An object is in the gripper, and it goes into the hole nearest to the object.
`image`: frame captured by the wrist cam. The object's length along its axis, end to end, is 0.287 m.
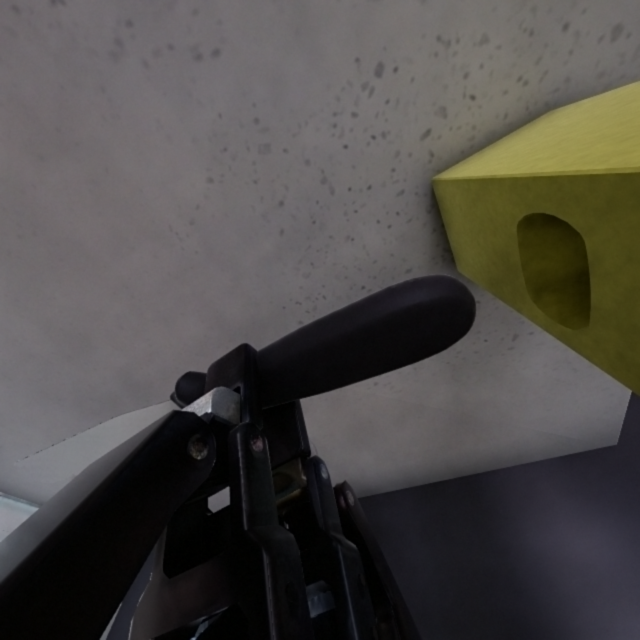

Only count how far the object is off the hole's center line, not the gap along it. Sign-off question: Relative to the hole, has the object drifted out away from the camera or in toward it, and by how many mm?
Out away from the camera, 18 mm

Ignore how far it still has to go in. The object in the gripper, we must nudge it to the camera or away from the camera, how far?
To the camera, 18 mm.
